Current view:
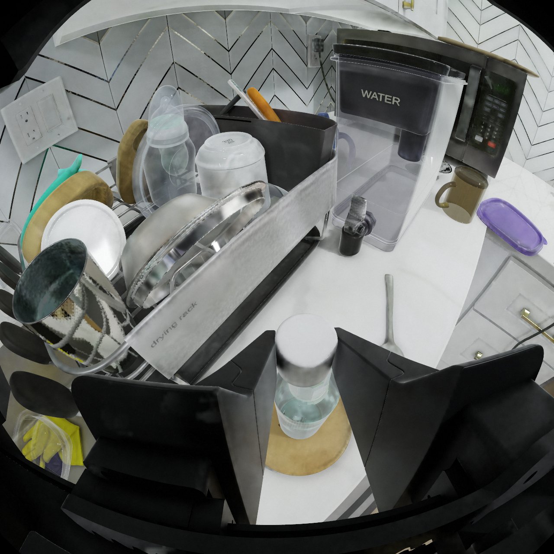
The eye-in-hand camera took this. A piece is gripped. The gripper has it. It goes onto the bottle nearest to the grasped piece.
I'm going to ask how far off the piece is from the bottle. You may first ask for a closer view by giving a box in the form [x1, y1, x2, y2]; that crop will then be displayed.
[240, 290, 360, 410]
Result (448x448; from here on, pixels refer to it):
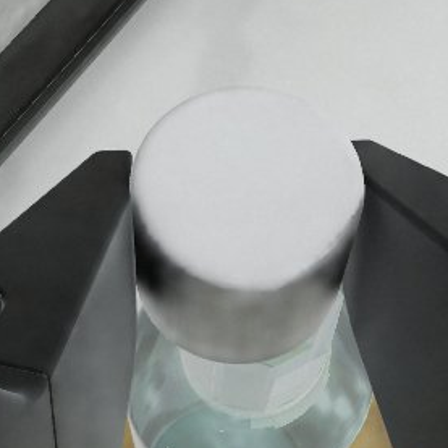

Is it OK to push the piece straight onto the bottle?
Not yet. Tilt the piece's upper end 3° toward the viewer, pivoting on its leading end. Shift the piece 3.9 mm to the right and 2.3 mm toward the viewer. Then guide it straight on.

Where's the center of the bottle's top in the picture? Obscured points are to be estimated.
(266,304)

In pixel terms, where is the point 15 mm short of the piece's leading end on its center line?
(244,208)

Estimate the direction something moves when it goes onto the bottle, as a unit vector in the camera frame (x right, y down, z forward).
[0.04, 0.64, 0.77]

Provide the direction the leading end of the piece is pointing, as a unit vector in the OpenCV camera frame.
[0.04, 0.69, 0.73]

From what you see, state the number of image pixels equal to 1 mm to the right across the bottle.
8.7

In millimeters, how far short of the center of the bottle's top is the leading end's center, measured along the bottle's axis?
3.5 mm

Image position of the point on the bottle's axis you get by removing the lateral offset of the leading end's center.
(268,294)

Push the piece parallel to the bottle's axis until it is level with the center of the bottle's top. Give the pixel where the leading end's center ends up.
(236,281)

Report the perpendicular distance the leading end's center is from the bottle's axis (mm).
4.5
